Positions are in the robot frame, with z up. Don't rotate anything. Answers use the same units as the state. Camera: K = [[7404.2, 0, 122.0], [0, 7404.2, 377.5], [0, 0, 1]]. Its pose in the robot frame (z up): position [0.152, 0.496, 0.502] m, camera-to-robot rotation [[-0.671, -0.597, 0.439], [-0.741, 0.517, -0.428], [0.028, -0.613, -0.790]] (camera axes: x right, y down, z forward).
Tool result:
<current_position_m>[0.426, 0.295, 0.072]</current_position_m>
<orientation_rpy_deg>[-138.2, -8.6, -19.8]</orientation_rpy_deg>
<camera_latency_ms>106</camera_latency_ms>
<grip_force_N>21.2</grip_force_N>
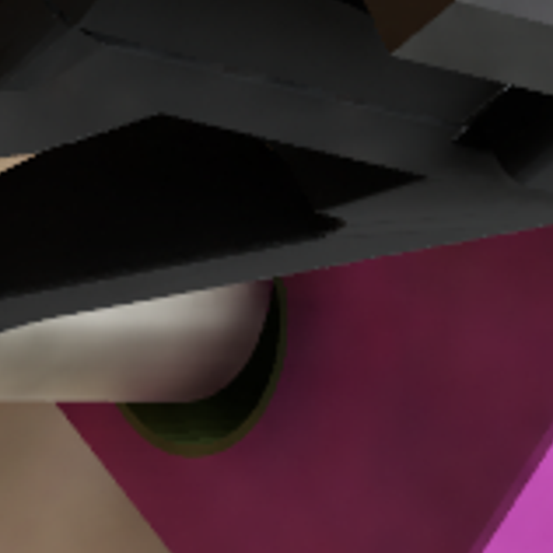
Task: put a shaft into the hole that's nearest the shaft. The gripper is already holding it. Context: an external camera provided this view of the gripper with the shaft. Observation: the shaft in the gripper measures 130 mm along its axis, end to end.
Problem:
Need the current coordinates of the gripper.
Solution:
[0.426, 0.295, 0.072]
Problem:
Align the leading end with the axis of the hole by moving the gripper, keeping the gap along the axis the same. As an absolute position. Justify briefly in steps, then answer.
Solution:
Now at [0.426, 0.295, 0.072]
Move by [0.000, 0.002, -0.004]
x: 0.426 + 0.000 = 0.426
y: 0.295 + 0.002 = 0.297
z: 0.072 - 0.004 = 0.068
=> [0.426, 0.297, 0.068]
